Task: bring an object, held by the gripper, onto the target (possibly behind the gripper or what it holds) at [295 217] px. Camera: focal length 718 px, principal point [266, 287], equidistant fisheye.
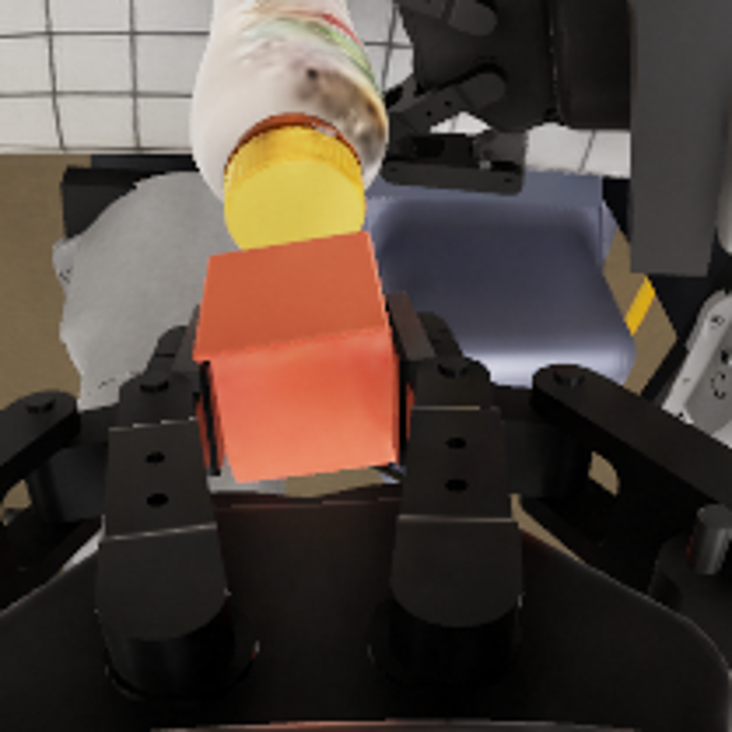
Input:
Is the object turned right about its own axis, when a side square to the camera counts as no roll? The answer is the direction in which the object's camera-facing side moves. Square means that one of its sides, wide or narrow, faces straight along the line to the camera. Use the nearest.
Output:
no
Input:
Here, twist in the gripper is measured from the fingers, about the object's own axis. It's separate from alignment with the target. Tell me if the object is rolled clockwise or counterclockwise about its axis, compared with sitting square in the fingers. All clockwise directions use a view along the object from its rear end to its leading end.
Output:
counterclockwise
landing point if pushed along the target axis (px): [294, 207]
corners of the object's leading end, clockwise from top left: [206, 253], [368, 227], [385, 354], [242, 375]
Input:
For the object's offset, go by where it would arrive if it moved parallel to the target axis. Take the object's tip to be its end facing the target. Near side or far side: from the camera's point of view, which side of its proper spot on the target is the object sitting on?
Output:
Near side
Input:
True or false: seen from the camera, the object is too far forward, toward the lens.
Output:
True
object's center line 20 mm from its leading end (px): [303, 364]
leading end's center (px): [301, 306]
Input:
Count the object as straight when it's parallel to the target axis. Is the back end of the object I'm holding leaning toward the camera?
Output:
Yes.
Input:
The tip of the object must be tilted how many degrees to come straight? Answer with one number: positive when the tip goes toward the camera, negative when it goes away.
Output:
+9°
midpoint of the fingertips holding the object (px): [303, 350]
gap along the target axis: 37 mm
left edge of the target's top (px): [225, 222]
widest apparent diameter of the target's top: 139 px
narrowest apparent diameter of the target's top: 110 px
